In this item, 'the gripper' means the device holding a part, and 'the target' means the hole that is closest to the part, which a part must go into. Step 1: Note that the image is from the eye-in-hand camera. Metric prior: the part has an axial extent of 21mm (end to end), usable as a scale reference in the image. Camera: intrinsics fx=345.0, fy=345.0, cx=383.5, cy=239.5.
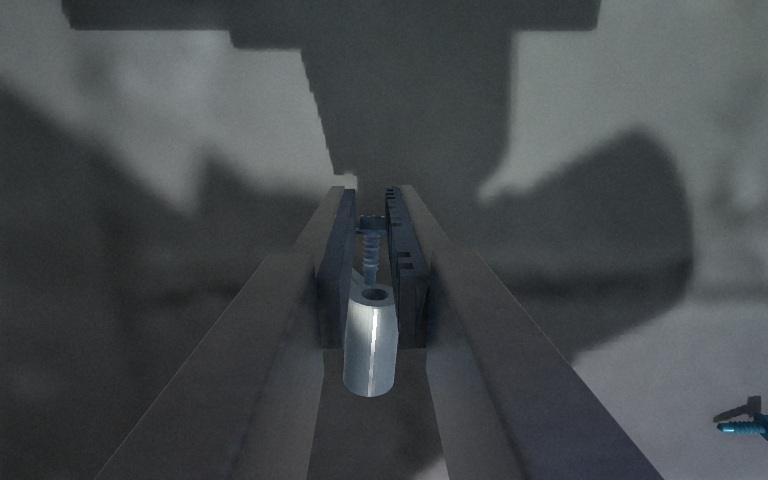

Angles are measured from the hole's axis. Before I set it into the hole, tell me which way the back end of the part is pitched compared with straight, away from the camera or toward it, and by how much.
Away from the camera by 9°
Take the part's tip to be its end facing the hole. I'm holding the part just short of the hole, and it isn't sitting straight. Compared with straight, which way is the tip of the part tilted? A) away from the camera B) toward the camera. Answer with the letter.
B
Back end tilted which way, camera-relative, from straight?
Away from the camera.
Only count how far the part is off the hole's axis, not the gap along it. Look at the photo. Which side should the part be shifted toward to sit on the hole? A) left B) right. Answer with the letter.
B
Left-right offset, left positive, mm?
1.7 mm
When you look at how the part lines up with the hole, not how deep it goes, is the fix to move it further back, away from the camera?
No
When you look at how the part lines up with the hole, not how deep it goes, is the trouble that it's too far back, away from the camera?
Yes
